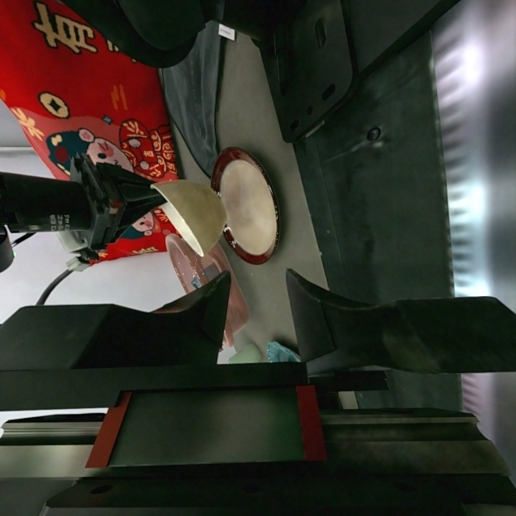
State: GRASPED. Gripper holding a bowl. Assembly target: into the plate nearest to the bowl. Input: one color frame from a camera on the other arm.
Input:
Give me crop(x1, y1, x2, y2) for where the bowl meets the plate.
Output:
crop(90, 50, 380, 340)
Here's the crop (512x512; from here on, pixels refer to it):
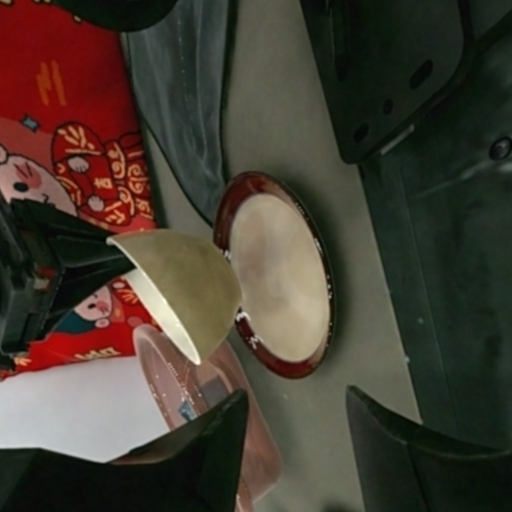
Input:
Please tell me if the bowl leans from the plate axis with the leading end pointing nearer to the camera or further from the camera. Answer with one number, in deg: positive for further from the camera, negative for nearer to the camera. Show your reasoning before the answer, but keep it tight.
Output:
If it were straight, the bowl would be seen about 67° from end-on
It's seen about 70° from end-on
Its tail end leans 70 - 67 = 3° further from the camera, so its leading end points nearer to the camera
Final answer: -3
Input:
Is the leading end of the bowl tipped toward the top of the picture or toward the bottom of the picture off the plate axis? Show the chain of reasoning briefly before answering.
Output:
Leading end at (218, 273)
50 mm back along its center line: (172, 299)
If it were straight, that would be at (165, 284)
The difference has a component of 16.0 px toward the bottom of the picture
At about 1.24 px/mm, that's 16.0 / 1.24 = 12.9 mm
Its tail end leans asin(12.9 / 50) = 15° that way, so its leading end points toward the top of the picture
Final answer: Up
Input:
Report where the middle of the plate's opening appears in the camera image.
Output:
(261, 290)
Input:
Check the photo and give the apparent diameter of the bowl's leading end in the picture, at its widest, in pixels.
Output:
82
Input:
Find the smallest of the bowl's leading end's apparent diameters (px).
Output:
26
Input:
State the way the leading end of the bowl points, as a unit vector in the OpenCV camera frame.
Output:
[0.72, -0.59, 0.38]
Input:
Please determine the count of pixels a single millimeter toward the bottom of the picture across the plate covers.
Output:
1.0
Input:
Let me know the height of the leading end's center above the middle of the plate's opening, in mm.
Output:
38.7
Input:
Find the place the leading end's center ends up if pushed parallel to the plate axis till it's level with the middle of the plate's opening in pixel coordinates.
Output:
(253, 265)
